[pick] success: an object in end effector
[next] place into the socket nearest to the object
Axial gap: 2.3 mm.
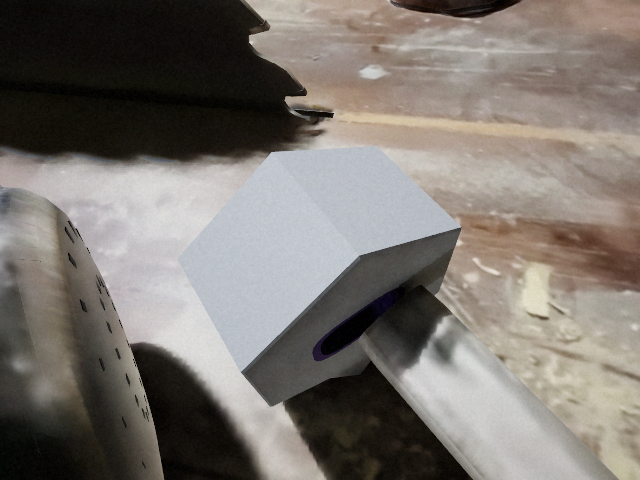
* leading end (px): (388, 312)
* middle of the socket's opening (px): (360, 324)
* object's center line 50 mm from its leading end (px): (523, 456)
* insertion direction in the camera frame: [-0.55, -0.69, 0.48]
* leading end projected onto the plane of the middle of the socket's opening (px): (383, 306)
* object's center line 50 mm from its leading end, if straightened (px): (516, 469)
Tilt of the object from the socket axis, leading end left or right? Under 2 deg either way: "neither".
left
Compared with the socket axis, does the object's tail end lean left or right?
right
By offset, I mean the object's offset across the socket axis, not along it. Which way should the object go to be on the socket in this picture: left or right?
left
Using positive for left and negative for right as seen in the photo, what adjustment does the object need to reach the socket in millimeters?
+9 mm
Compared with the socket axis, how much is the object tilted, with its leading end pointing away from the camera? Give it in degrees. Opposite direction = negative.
-8
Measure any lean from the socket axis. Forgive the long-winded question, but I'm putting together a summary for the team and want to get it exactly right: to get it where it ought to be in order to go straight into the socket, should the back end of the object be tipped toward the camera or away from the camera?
Toward
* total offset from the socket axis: 9 mm
